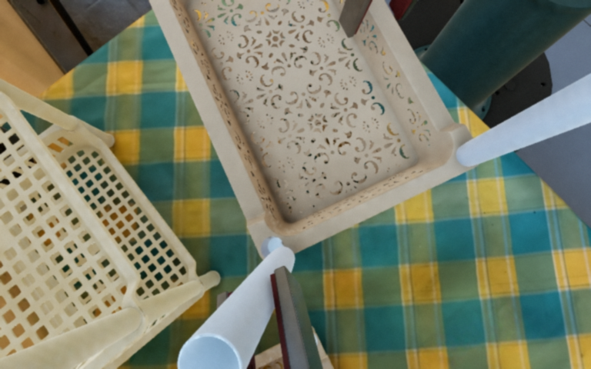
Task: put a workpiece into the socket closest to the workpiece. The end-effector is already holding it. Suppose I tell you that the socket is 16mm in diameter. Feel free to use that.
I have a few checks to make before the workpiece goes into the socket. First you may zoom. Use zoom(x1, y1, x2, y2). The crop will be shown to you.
zoom(230, 190, 330, 290)
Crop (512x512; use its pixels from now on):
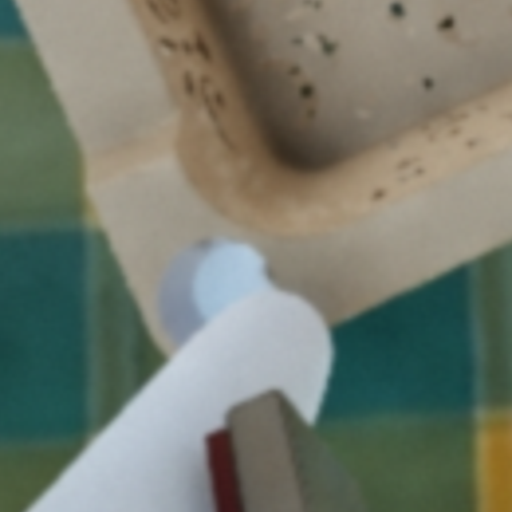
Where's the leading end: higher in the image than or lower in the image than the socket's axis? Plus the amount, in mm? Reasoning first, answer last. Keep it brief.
Leading end at [272, 350], socket at [217, 299]
Gap along the axis ≈ 16.8 mm
Pushed straight in, it lands at [280, 340]
Its miss has a component of 41.2 px down in the image
Scale that way ≈ 7.55 px/mm
Offset = 41.2 / 7.55 = 5.5 mm
Final answer: lower, 5.5 mm
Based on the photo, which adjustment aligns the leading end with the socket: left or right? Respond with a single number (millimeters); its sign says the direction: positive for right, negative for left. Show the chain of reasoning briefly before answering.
Leading end at [272, 350], socket at [217, 299]
Gap along the axis ≈ 16.8 mm
Pushed straight in, it lands at [280, 340]
Its miss has a component of 63.1 px right
Scale that way ≈ 7.39 px/mm
Offset = 63.1 / 7.39 = 8.5 mm
Final answer: -8.5
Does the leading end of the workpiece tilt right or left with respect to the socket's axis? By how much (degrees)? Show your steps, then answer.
Leading end at [272, 350]
50 mm back along its center line: [186, 477]
If it were straight, that would be at [240, 391]
The difference has a component of 53.8 px left
At about 10.59 px/mm, that's 53.8 / 10.59 = 5.1 mm
Its back end leans asin(5.1 / 50) = 6° that way, so its leading end points right
Final answer: right, 6°
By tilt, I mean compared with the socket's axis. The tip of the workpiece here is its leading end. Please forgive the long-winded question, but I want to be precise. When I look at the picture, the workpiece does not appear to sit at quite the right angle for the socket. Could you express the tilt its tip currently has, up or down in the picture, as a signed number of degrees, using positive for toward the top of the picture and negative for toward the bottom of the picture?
+9°
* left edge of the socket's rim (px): [156, 299]
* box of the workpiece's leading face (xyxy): [212, 289, 332, 410]
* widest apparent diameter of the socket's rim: 124 px
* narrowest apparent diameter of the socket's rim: 119 px
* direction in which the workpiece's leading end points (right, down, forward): [0.12, -0.01, 0.99]
